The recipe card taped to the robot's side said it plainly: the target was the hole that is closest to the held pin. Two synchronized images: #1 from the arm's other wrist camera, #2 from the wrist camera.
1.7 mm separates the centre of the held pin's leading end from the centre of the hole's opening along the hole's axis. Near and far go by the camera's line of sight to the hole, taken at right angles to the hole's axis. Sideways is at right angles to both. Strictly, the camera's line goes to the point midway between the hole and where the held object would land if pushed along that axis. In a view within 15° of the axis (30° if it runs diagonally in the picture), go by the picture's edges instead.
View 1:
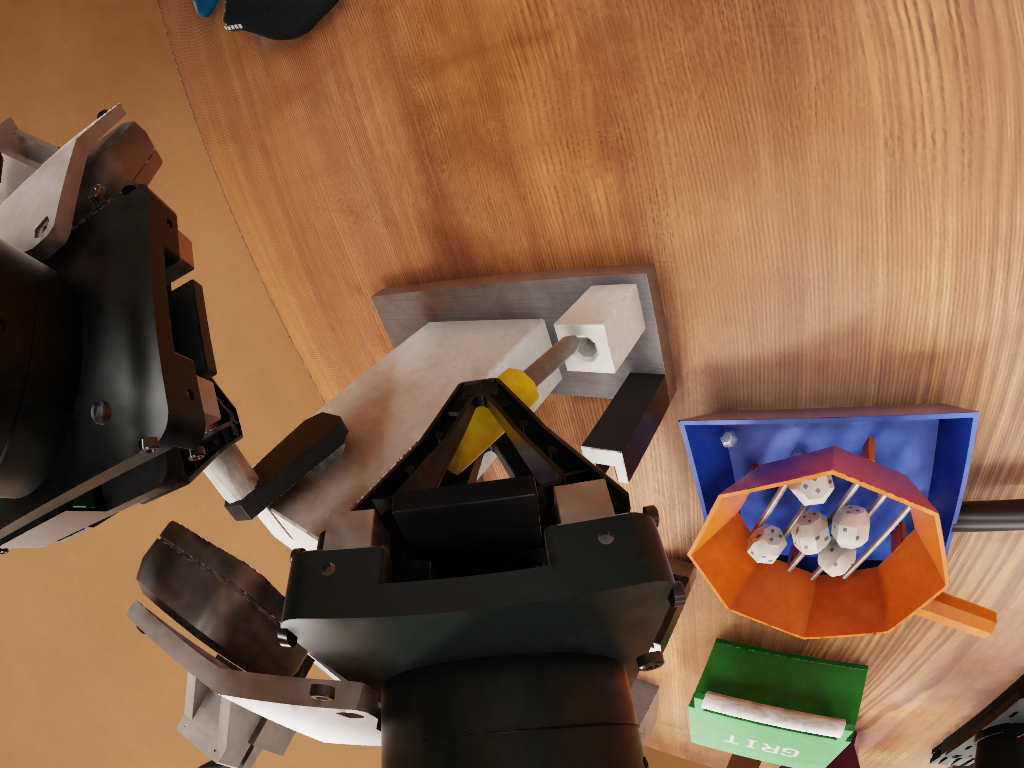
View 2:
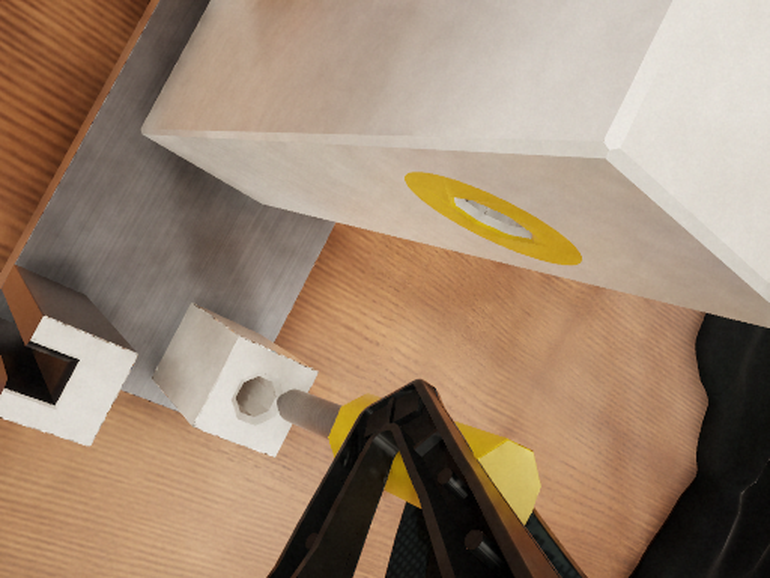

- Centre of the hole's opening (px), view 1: (584, 348)
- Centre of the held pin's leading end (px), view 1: (575, 339)
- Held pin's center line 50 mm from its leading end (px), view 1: (497, 407)
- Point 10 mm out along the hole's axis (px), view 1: (573, 361)
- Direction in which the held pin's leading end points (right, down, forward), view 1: [0.63, -0.55, 0.55]
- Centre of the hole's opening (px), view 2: (258, 398)
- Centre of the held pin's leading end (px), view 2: (283, 401)
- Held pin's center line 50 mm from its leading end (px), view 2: (402, 450)
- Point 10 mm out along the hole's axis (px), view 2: (274, 411)
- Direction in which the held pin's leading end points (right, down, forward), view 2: [-0.57, -0.06, 0.82]
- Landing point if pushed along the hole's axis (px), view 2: (281, 399)
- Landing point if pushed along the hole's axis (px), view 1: (577, 337)
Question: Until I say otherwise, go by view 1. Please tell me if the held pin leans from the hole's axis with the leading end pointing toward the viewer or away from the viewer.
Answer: Toward
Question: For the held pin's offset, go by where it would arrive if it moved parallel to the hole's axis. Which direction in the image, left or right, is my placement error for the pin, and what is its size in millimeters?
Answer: Left, 6 mm
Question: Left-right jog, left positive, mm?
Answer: -6 mm
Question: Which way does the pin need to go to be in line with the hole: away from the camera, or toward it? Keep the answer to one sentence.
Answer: It needs to go away from the camera.
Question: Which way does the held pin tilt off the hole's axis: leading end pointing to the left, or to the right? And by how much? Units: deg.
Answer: Right, 6°
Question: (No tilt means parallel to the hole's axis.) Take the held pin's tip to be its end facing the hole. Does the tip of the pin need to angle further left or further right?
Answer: Further left
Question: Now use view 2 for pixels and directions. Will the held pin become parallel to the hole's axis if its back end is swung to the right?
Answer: No
